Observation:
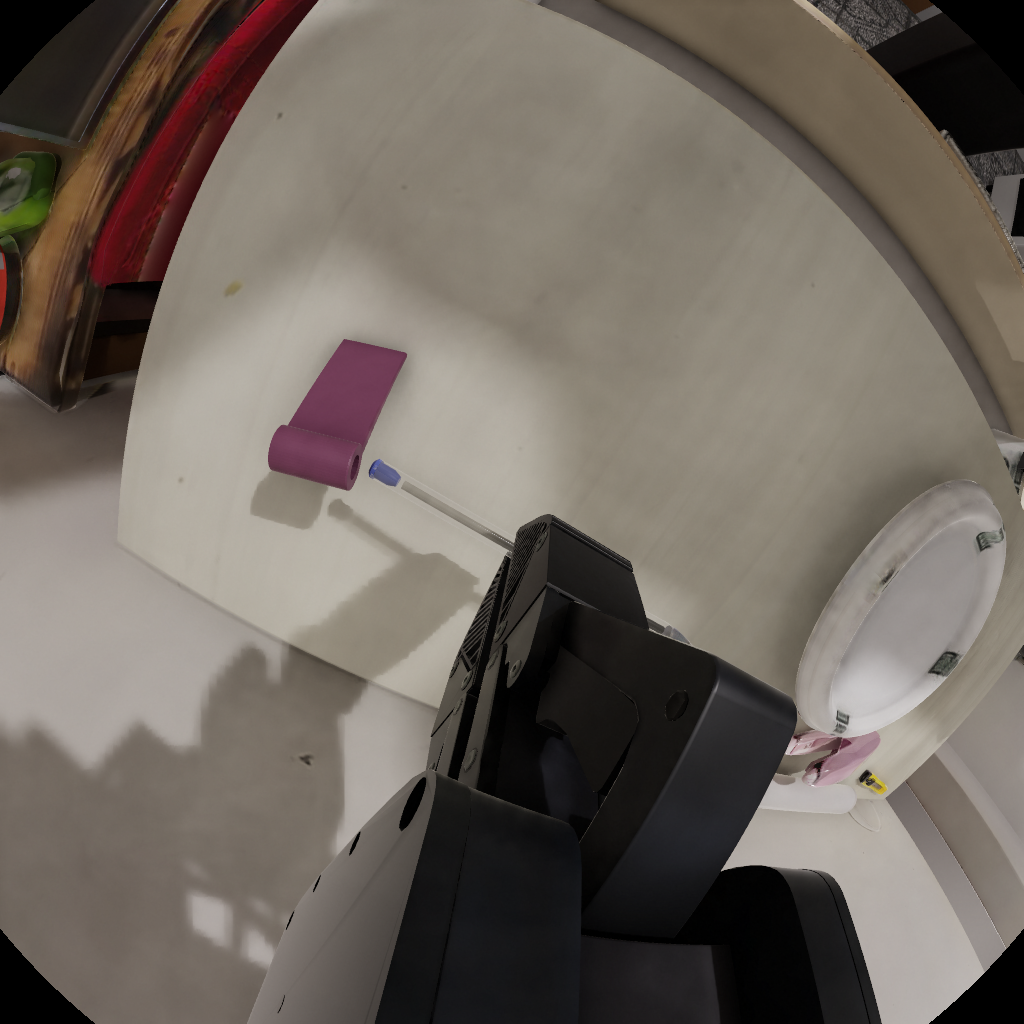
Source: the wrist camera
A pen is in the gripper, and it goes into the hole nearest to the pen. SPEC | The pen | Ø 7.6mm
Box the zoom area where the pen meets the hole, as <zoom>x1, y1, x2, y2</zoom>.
<zoom>310, 420, 450, 560</zoom>
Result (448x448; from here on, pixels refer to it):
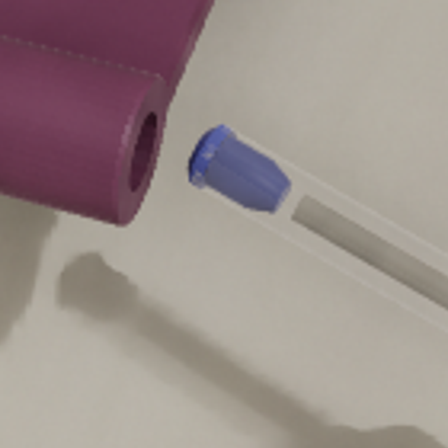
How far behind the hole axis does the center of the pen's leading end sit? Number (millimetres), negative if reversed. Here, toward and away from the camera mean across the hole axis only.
7
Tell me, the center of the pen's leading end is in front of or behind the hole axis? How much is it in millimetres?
7 mm behind
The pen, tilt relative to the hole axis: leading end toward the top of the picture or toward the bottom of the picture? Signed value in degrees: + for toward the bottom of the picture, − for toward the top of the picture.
-15.3
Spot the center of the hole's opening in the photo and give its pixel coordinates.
(143, 151)
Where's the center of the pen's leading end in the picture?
(199, 149)
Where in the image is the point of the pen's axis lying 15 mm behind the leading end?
(313, 215)
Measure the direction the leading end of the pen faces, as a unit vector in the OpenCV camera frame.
[-0.86, -0.50, -0.10]
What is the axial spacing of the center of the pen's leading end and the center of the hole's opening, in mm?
5
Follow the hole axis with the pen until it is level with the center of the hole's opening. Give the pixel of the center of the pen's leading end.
(161, 139)
